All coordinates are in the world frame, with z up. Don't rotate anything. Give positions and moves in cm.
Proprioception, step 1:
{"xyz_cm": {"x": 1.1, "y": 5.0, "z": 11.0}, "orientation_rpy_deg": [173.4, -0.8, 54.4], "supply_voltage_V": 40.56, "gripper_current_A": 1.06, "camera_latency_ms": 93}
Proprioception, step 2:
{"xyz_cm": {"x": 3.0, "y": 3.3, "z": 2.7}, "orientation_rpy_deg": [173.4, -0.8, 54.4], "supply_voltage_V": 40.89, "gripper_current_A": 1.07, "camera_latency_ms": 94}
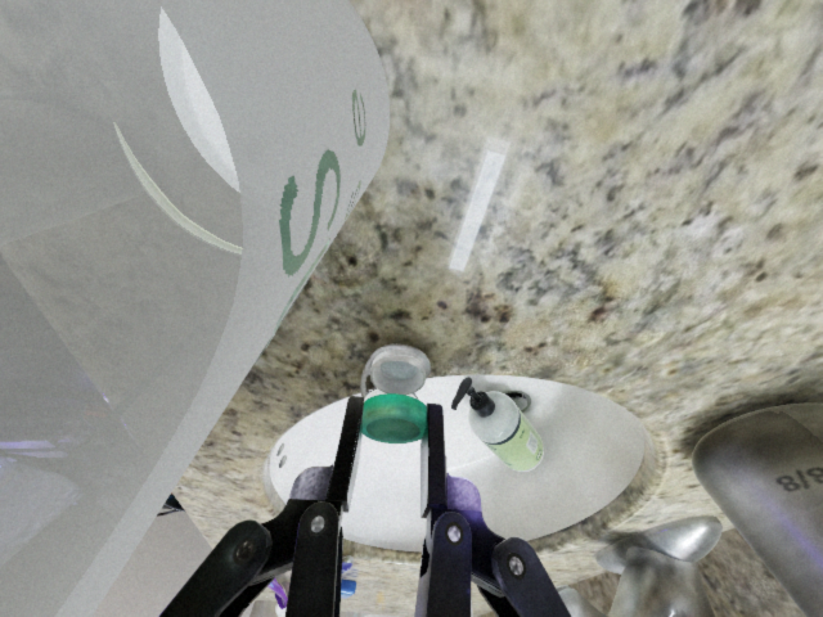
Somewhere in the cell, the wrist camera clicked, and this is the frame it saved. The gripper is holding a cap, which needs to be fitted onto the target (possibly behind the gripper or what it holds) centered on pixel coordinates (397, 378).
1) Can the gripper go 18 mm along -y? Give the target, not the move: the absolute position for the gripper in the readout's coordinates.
{"x": 3.0, "y": 1.5, "z": 2.7}

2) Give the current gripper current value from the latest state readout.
1.07 A

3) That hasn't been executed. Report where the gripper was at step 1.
{"x": 1.1, "y": 5.0, "z": 11.0}
